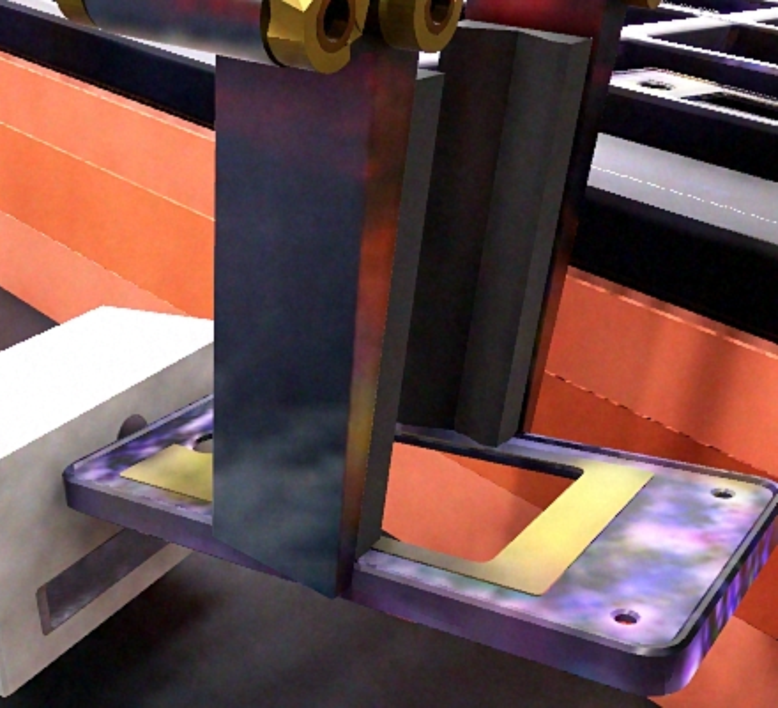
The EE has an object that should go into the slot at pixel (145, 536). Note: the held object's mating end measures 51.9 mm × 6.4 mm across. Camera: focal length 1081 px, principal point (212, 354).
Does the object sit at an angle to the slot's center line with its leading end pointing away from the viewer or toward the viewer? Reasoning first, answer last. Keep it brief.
Leading end at (154, 436)
50 mm back along its center line: (382, 492)
If it were straight, that would be at (393, 488)
The difference has a component of 9.6 px toward the viewer
At about 2.68 px/mm, that's 9.6 / 2.68 = 3.6 mm
Its back end leans asin(3.6 / 50) = 4° that way, so its leading end points away from the viewer
=> away
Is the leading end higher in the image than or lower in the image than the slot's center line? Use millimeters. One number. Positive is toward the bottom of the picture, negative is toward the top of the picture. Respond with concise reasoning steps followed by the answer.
Leading end at (154, 436), slot at (145, 536)
Gap along the axis ≈ 1.7 mm
Pushed straight in, it lands at (147, 435)
Its miss has a component of 99.1 px toward the top of the picture
Scale that way ≈ 5.27 px/mm
Offset = 99.1 / 5.27 = 18.8 mm
=> -18.8
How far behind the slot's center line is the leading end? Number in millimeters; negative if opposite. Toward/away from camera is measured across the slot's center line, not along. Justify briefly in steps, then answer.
Leading end at (154, 436), slot at (145, 536)
Gap along the axis ≈ 1.7 mm
Pushed straight in, it lands at (147, 435)
Its miss has a component of 24.2 px toward the viewer
Scale that way ≈ 3.16 px/mm
Offset = 24.2 / 3.16 = 7.7 mm
=> -7.7
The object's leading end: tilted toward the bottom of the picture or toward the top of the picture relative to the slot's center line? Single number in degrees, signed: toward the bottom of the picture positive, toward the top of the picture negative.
-1
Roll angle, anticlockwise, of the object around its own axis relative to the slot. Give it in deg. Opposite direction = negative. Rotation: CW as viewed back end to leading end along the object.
-1
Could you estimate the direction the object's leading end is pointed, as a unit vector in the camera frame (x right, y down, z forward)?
[-0.76, -0.13, 0.64]
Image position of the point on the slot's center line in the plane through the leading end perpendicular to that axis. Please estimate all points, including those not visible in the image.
(152, 538)
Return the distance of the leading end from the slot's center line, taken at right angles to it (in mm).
20.3 mm
